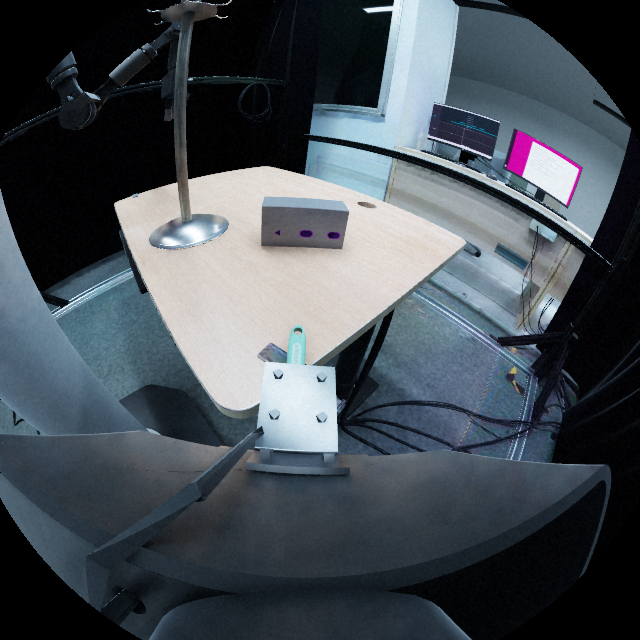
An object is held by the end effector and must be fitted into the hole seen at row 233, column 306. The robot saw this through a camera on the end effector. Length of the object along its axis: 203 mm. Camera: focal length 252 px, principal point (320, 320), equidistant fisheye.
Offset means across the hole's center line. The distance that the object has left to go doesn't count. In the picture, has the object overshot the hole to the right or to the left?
It has overshot to the left.
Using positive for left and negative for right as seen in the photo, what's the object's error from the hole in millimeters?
+20 mm
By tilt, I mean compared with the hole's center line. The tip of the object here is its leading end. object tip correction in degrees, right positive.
-7
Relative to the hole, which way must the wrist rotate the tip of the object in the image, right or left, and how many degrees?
Left, 7 degrees
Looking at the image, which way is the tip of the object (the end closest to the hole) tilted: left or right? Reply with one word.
right
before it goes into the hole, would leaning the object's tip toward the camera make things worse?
yes
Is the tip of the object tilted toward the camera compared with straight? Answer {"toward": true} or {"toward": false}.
{"toward": true}
